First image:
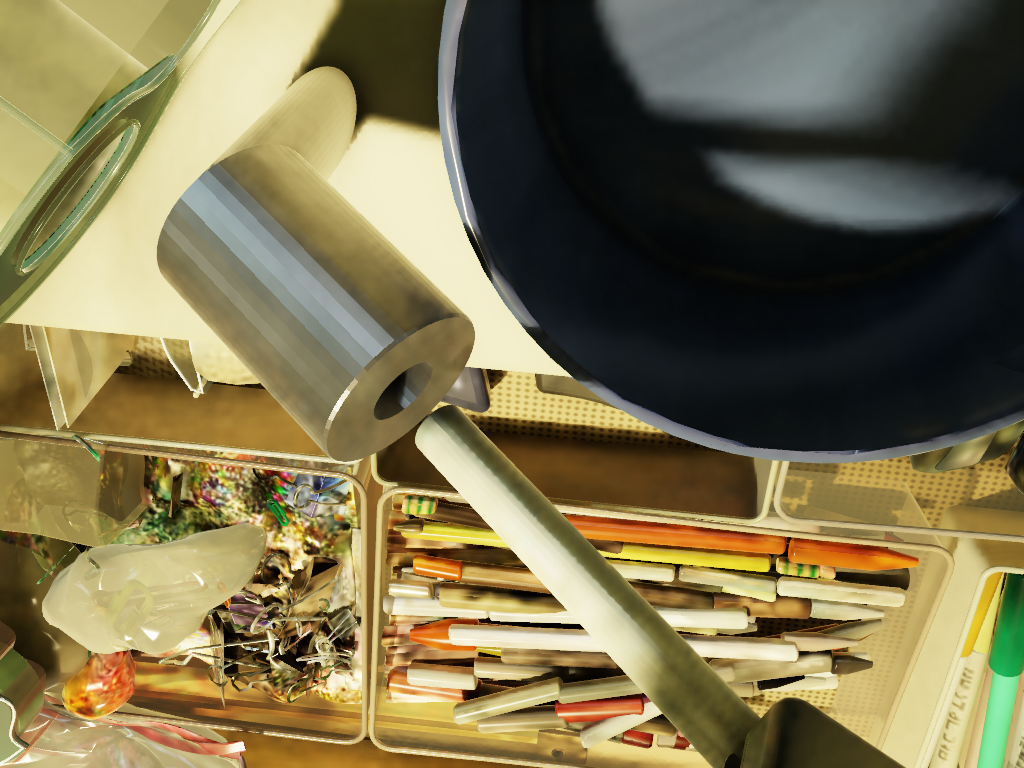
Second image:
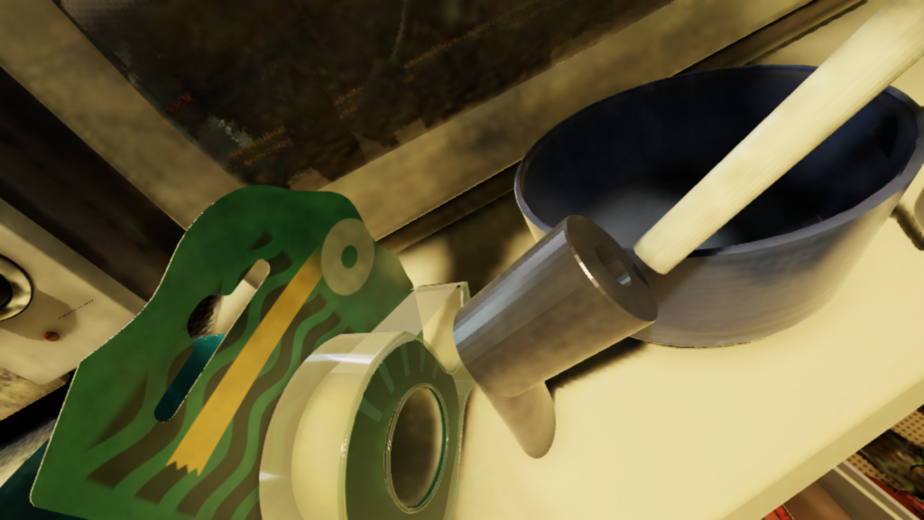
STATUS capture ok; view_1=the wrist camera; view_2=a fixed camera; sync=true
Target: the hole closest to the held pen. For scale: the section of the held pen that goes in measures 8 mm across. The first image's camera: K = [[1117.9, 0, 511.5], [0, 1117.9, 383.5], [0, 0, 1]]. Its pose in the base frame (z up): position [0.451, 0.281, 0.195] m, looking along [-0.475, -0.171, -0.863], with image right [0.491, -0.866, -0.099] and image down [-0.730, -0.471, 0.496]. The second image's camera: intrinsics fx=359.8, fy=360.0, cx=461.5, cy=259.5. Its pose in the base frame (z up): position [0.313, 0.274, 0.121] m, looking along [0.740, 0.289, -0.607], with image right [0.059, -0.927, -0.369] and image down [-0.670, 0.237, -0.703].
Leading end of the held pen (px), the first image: [436, 425]
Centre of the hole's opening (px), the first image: [403, 391]
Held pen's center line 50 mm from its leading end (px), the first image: [688, 691]
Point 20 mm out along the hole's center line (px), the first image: [500, 490]
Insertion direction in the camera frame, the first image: [-0.68, -0.66, 0.31]
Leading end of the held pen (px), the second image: [648, 260]
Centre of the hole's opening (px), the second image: [612, 264]
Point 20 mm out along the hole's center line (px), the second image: [706, 199]
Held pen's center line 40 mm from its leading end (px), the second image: [870, 59]
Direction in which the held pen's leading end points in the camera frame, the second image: [-0.47, 0.69, 0.55]
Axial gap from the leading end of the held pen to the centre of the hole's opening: 0.58 cm
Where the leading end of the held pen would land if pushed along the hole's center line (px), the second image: [623, 276]
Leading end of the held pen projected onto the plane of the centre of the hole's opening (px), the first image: [409, 397]
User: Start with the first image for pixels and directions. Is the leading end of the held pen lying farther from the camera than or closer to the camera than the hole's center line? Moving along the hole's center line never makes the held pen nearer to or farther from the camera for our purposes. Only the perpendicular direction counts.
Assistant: Farther
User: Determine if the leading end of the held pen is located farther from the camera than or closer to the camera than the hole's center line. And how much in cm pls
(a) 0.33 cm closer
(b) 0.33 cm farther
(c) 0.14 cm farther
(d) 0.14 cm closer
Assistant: b
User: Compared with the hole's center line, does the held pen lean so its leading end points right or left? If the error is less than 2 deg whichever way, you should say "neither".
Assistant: neither
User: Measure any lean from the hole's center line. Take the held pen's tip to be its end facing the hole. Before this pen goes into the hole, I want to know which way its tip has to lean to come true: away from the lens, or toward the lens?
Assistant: Toward the lens
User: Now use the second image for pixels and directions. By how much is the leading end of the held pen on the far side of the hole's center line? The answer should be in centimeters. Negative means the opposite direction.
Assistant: +0.05
